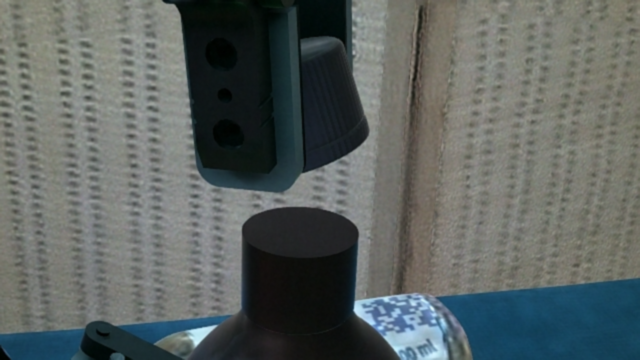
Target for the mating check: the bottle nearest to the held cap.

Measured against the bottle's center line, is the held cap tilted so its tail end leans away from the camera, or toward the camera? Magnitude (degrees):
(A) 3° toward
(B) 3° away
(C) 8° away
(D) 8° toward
B
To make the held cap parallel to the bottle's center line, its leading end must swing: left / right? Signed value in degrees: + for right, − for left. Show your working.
Leading end at (301, 152)
10 mm back along its center line: (288, 111)
If it were straight, that would be at (303, 110)
The difference has a component of 14.7 px left
At about 4.45 px/mm, that's 14.7 / 4.45 = 3.3 mm
Its tail end leans asin(3.3 / 10) = 19° that way, so its leading end points right
Answer: -19
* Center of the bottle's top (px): (300, 230)
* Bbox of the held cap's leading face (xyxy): [232, 124, 370, 183]
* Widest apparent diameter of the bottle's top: 117 px
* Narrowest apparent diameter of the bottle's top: 51 px
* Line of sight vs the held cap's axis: 73°
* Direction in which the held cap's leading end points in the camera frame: [0.28, 0.90, 0.33]
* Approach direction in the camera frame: [-0.06, 0.92, 0.39]
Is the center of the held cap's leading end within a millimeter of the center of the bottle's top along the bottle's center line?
No
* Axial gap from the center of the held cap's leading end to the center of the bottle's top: 19.8 mm
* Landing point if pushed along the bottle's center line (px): (297, 230)
